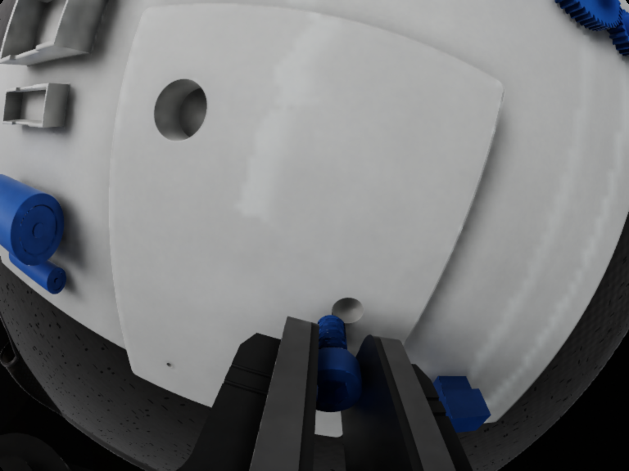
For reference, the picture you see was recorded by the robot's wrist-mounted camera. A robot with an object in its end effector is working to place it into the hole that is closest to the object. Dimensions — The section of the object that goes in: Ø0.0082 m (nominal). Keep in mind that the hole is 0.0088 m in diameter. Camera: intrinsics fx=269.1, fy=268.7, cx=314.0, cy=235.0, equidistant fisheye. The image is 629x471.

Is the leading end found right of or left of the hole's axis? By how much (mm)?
Left, 5 mm

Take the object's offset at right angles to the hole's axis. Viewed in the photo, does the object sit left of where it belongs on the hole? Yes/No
Yes

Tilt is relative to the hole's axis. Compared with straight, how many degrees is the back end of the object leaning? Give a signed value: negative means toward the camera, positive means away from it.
-10°

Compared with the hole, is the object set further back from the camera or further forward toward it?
Further back

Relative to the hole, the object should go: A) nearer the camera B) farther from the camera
A

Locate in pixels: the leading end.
[330, 326]

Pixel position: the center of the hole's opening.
[347, 311]

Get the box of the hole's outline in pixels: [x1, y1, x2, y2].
[332, 298, 363, 323]

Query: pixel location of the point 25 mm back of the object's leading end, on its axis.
[330, 382]

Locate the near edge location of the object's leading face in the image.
[330, 314]

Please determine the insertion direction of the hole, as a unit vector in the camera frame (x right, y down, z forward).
[0.07, -0.34, 0.94]

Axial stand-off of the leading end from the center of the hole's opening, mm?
2 mm

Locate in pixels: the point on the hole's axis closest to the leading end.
[348, 315]

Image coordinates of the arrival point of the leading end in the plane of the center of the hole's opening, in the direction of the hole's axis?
[331, 322]
